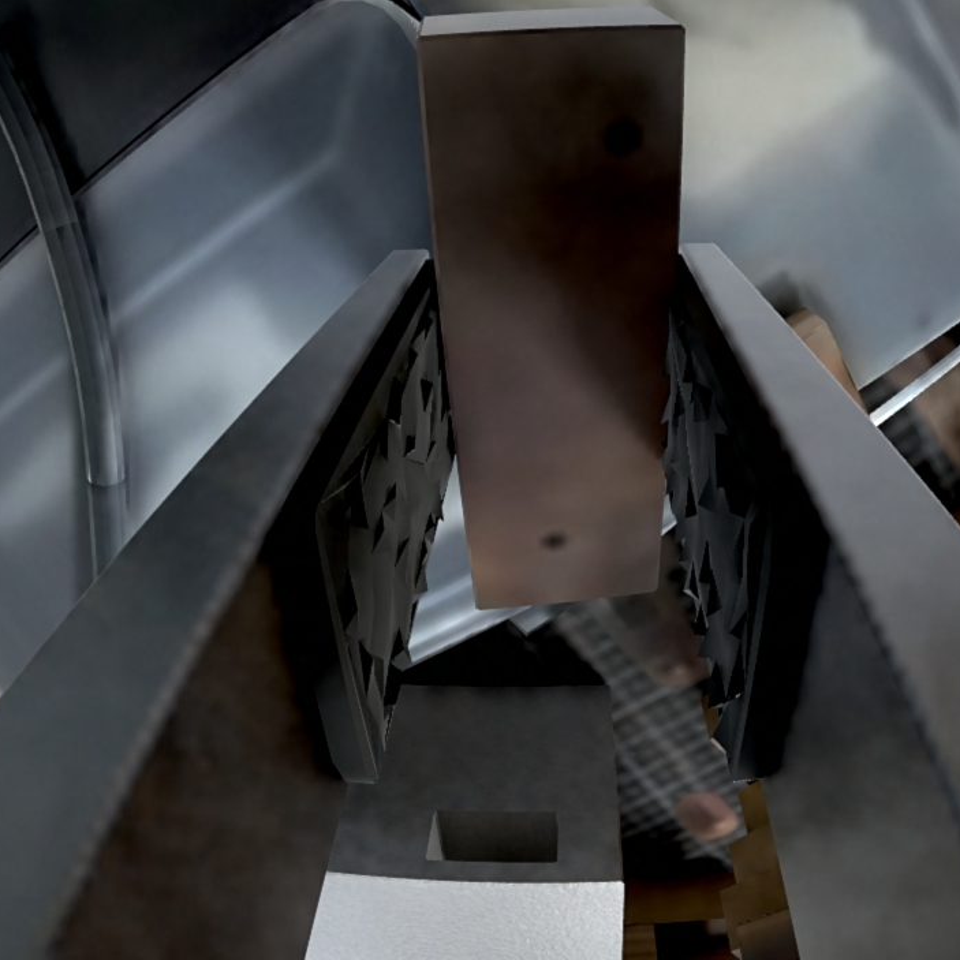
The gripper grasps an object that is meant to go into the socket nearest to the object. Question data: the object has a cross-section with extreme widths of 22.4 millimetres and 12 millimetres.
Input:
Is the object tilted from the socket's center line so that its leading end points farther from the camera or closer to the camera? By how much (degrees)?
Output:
16.4° farther

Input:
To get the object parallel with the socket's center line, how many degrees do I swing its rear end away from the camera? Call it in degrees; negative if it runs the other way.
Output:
16.4

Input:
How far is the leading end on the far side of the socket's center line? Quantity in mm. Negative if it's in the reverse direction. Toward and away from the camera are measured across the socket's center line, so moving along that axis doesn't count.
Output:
-17

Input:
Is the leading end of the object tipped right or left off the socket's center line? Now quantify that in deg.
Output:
1.0° right

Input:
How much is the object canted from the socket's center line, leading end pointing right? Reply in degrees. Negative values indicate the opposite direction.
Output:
1.0

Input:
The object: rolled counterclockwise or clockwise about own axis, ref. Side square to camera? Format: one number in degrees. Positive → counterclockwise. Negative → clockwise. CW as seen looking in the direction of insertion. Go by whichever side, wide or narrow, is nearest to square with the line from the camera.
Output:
5.9

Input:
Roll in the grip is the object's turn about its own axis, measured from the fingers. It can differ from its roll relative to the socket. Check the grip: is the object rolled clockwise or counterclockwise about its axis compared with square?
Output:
Counterclockwise

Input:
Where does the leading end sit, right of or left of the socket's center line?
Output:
Right

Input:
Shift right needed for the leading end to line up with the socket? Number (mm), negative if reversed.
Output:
-13

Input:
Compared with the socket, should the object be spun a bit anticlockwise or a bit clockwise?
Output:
clockwise

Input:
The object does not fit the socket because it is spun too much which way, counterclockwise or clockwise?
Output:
counterclockwise
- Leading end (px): (561, 569)
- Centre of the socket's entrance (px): (493, 836)
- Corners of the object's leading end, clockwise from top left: (471, 545), (639, 528), (657, 593), (476, 612)
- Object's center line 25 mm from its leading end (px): (556, 411)

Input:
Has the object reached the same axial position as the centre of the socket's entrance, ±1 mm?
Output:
No
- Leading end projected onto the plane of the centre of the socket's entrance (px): (573, 898)
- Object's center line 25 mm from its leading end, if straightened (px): (555, 383)
